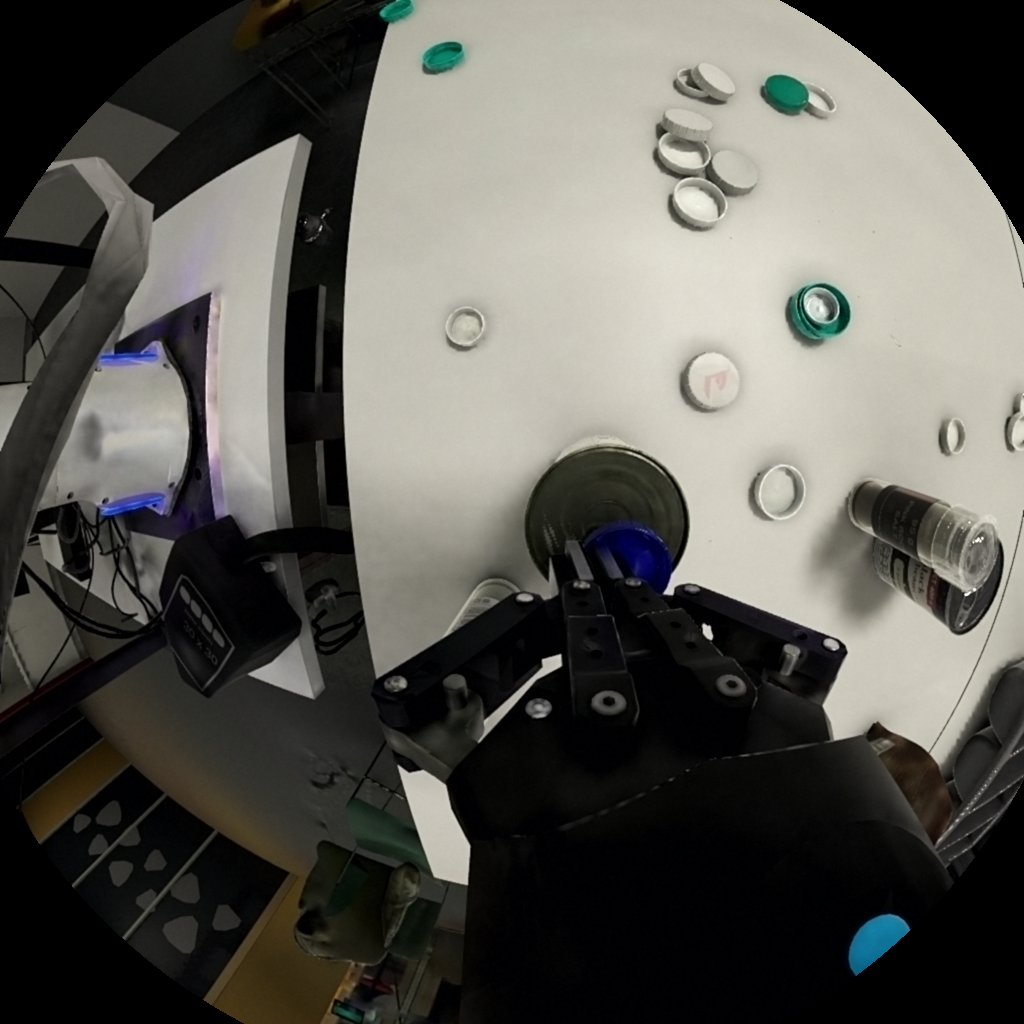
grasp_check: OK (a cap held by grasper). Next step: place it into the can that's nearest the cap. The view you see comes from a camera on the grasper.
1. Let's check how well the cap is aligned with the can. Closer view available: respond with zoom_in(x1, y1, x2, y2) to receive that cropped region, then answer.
zoom_in(370, 360, 700, 690)
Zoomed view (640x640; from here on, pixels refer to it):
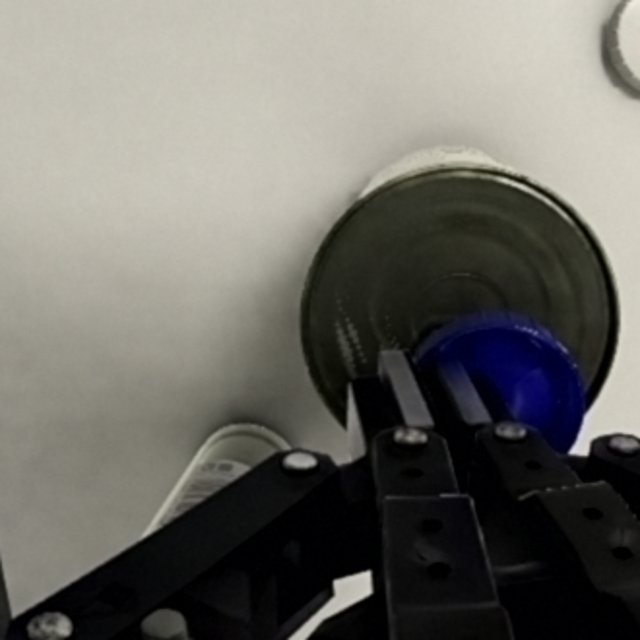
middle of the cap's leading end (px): (489, 390)
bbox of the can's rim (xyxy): [303, 169, 616, 472]
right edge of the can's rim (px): (616, 299)
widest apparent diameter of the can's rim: 313 px
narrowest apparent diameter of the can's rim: 301 px
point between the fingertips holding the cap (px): (412, 396)
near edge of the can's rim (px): (429, 171)
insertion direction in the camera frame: [0.19, -0.24, 0.95]
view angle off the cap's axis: 24°
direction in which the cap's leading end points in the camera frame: [0.18, -0.29, 0.94]
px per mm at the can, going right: 4.4
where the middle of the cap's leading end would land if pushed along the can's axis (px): (487, 381)
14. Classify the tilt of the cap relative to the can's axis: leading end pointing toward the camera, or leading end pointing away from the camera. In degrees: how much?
toward, 3°
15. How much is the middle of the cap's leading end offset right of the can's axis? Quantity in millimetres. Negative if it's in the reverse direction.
4.0
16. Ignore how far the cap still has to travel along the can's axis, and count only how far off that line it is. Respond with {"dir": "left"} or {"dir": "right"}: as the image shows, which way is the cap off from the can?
{"dir": "right"}
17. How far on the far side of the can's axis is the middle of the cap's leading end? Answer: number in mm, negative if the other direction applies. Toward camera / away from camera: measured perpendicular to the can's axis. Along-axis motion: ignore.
13.6
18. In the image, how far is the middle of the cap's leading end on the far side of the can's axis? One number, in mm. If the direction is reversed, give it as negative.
13.6
